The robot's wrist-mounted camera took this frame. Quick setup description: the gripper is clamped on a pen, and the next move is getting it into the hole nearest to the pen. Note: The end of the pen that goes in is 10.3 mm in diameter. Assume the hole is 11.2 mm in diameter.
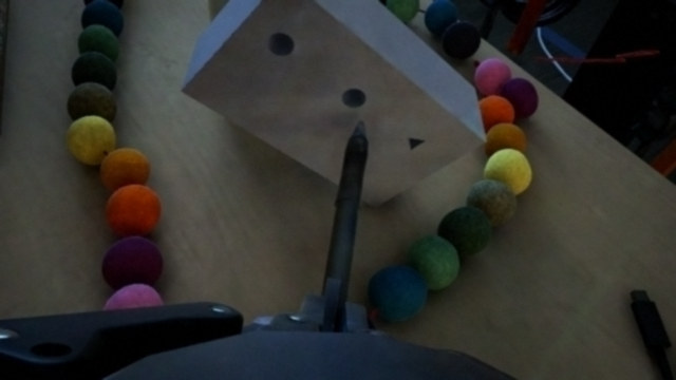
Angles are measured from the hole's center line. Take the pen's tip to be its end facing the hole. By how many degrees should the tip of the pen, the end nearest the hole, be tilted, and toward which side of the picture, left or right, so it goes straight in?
6° to the left
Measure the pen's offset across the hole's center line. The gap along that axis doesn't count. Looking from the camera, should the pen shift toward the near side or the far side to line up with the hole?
Near side
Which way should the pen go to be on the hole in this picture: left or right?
left
